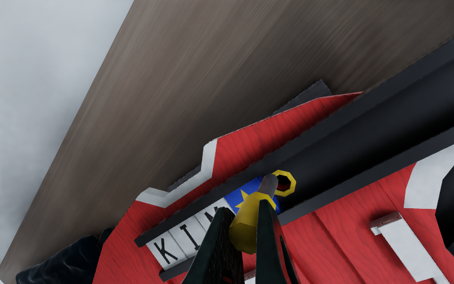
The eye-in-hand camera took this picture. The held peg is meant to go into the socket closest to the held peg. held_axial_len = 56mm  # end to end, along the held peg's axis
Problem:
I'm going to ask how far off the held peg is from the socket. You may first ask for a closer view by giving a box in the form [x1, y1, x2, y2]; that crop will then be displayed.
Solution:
[230, 130, 330, 230]
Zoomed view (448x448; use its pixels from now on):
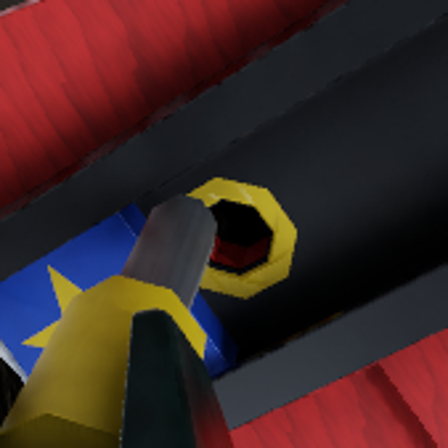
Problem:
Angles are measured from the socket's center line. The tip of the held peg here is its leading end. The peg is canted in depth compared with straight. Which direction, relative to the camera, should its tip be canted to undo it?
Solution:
Away from the camera
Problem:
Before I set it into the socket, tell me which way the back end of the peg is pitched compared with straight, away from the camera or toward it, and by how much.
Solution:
Away from the camera by 6°
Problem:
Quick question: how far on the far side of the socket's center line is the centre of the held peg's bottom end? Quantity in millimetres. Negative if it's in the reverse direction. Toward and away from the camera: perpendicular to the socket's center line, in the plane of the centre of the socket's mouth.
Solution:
-5.3
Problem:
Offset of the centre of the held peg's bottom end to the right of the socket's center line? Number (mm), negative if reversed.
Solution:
-6.8
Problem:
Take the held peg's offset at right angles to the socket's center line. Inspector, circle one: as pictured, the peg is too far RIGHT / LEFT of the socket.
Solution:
Left
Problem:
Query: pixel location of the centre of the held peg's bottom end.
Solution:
x=187, y=217
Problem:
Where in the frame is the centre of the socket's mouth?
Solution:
x=231, y=238
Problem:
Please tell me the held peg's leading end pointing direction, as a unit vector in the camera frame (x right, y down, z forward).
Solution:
[0.36, -0.34, 0.87]
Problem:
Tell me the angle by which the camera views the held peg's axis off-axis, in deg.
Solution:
31°
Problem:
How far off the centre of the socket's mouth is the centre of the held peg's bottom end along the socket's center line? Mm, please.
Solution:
11.2 mm
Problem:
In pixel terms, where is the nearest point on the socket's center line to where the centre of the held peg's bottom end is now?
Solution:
x=219, y=269
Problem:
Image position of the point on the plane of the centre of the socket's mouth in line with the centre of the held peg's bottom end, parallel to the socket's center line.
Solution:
x=200, y=189
